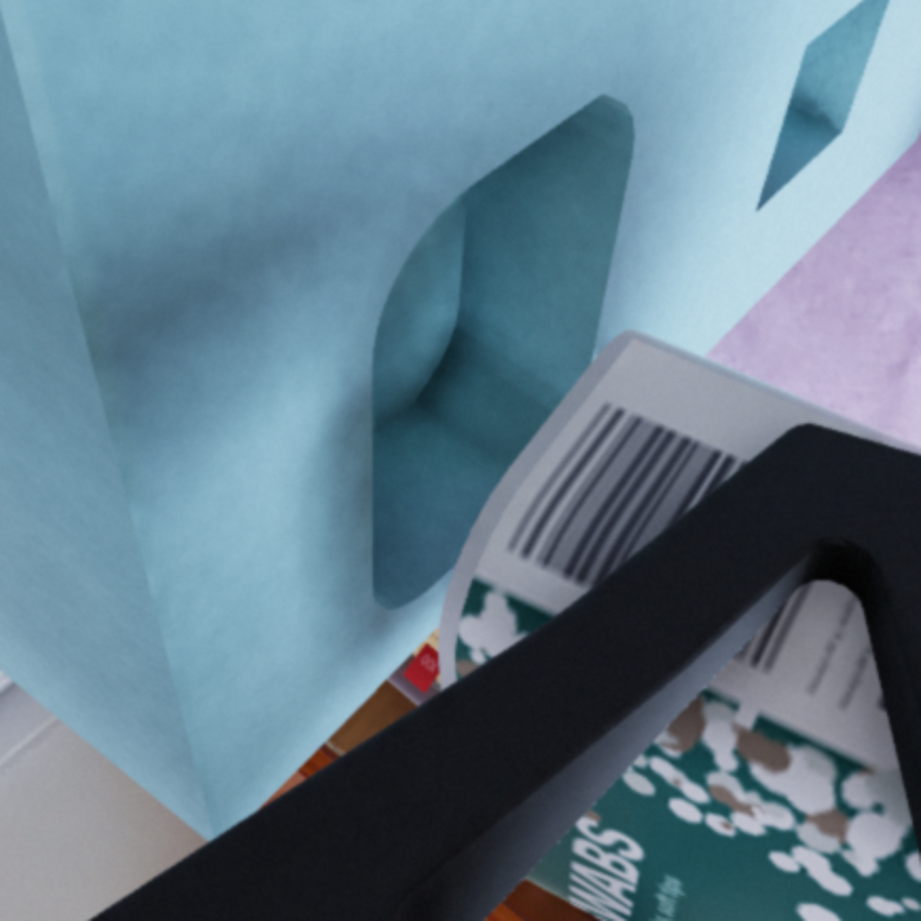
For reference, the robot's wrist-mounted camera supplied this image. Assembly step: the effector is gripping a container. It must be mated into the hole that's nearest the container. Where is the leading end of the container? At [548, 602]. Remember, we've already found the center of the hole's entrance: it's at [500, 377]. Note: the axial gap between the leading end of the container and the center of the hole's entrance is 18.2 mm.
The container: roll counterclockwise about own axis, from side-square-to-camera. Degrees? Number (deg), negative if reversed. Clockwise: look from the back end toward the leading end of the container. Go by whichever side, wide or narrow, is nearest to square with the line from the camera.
-31
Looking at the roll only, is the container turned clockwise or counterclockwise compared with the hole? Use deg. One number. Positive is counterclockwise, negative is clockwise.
1
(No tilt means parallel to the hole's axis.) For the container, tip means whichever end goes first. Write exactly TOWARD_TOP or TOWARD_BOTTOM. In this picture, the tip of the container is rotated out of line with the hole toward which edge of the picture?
TOWARD_BOTTOM
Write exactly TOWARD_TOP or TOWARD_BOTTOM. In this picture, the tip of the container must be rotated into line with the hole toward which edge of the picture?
TOWARD_TOP
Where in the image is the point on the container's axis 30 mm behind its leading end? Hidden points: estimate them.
[798, 721]
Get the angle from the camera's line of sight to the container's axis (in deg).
75 degrees
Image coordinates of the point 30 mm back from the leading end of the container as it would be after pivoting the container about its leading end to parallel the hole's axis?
[777, 761]
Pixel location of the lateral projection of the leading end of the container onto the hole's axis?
[632, 462]
